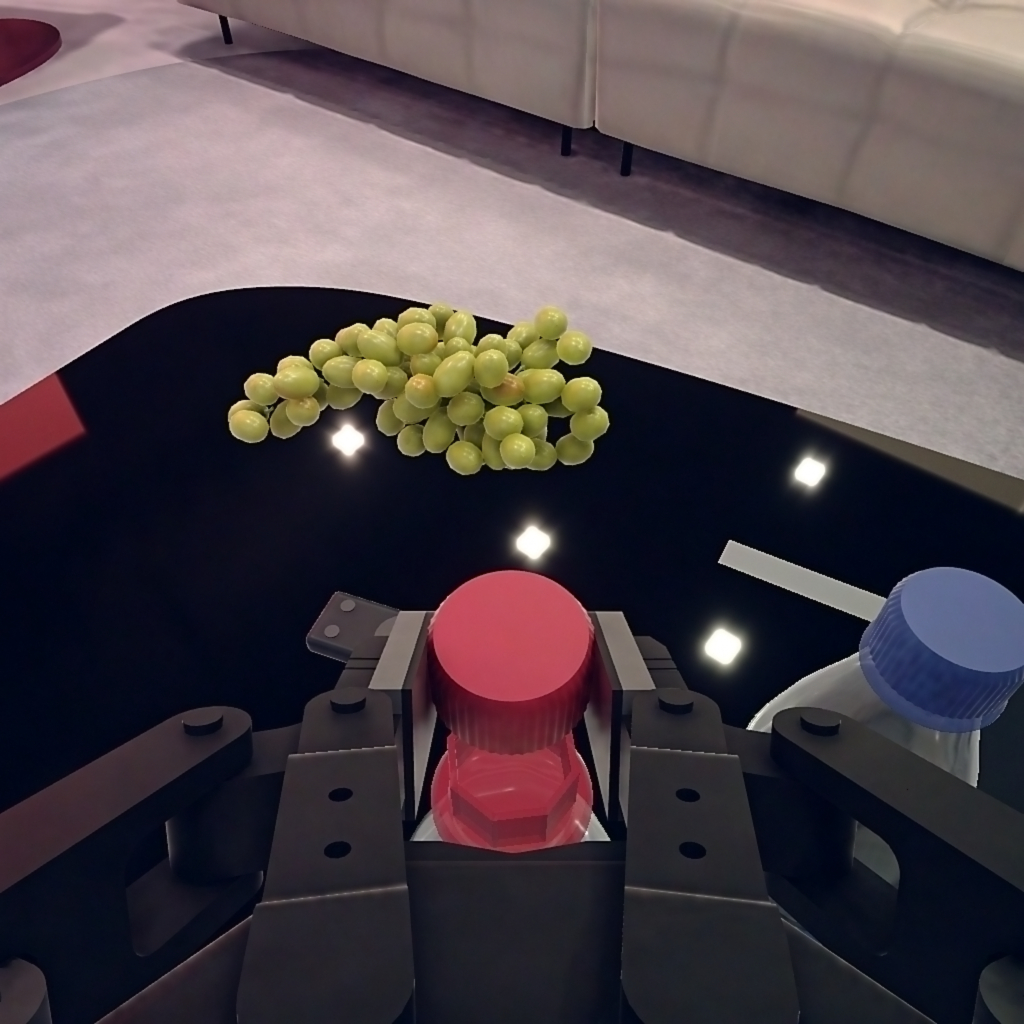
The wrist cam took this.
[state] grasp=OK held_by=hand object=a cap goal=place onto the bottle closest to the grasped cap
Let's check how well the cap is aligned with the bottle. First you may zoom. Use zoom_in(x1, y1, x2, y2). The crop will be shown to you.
zoom_in(280, 540, 630, 890)
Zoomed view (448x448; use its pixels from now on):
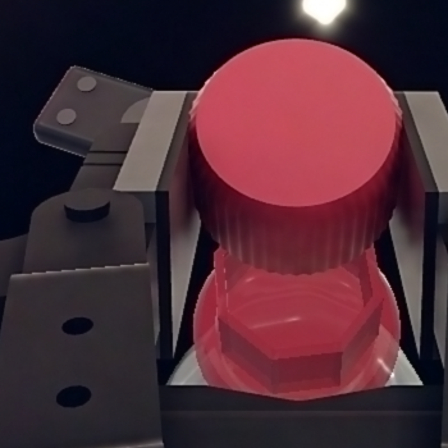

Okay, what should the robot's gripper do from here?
Move the cap 12.5 mm towards the camera. Then push it straight on.
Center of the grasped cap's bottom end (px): [295, 178]
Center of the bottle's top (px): [297, 275]
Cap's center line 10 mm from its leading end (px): [295, 141]
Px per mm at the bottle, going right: 7.0
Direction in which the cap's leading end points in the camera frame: [0.00, 0.67, 0.74]
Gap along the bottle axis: 5.4 mm
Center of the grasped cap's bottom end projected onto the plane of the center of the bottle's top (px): [295, 197]
